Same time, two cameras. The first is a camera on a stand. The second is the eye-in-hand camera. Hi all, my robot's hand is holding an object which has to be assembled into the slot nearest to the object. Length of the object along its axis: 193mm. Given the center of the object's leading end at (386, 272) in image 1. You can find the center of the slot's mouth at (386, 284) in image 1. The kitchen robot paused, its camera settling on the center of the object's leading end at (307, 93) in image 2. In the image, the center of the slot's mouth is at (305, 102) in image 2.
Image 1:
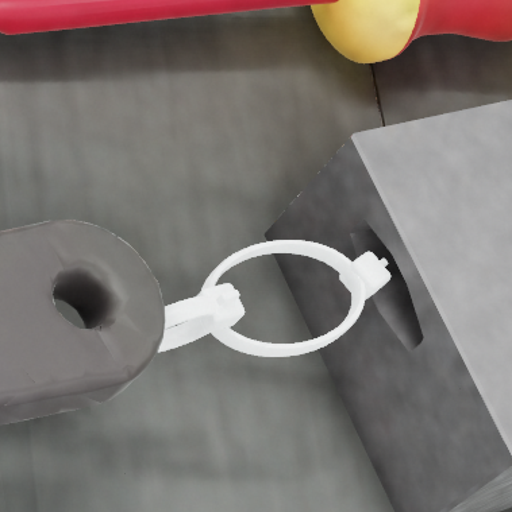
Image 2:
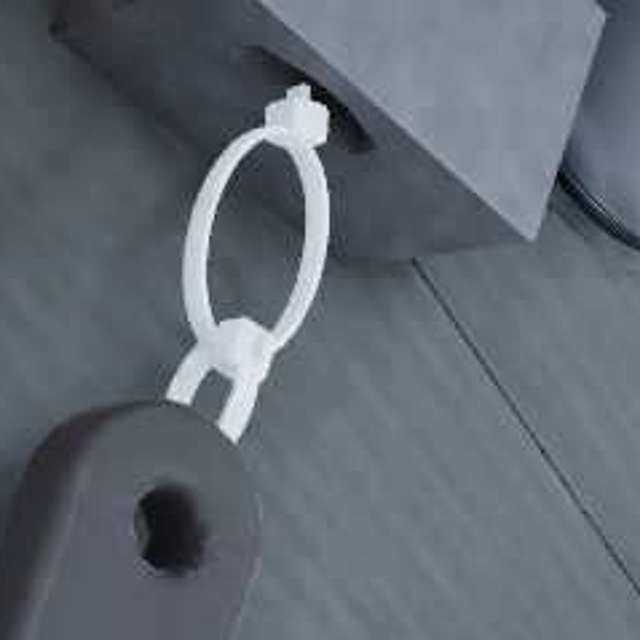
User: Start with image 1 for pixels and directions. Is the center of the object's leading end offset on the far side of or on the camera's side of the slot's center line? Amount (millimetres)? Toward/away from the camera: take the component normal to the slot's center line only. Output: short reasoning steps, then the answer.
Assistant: Image 1: leading end at (386, 272), slot at (386, 284)
Image 2: leading end at (307, 93), slot at (305, 102)
Let g be the gap along the axis, d the offset away from image 1's camera, and s the offset downward in image 1
s ≈ -1.6 mm
In image 1 it looks -0.5 mm out along the axis: 0.81 g + 0.59 d = -0.5
In image 2 it looks -0.1 mm across the axis (right is positive): -0.82 d + 0.57 s = -0.1
Solving: g = 0.1 mm, d = -1.0 mm
Final answer: Camera's side, 1.0 mm
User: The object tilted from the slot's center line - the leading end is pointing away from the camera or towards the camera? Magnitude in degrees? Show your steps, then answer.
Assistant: If it were straight, the object would be seen about 54° from end-on
It's seen about 51° from end-on
Its rear end leans 54 - 51 = 3° towards the camera, so its leading end points away from the camera
Final answer: Away, 3°
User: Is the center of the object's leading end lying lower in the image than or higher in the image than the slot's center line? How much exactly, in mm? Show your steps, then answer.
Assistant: Leading end at (386, 272), slot at (386, 284)
Gap along the axis ≈ 0.1 mm
Pushed straight in, it lands at (387, 272)
Its miss has a component of 12.1 px up in the image
Scale that way ≈ 7.79 px/mm
Offset = 12.1 / 7.79 = 1.6 mm
Final answer: Higher, 1.6 mm
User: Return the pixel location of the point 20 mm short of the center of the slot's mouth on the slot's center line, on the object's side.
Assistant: (257, 317)
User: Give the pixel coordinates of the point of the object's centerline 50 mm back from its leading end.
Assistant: (55, 351)
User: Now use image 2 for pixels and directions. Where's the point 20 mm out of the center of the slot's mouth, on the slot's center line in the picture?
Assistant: (238, 282)
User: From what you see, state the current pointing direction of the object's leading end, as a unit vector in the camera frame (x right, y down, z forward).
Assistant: [0.31, -0.90, 0.30]
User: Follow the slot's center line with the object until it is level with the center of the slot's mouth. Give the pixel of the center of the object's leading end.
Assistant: (307, 92)
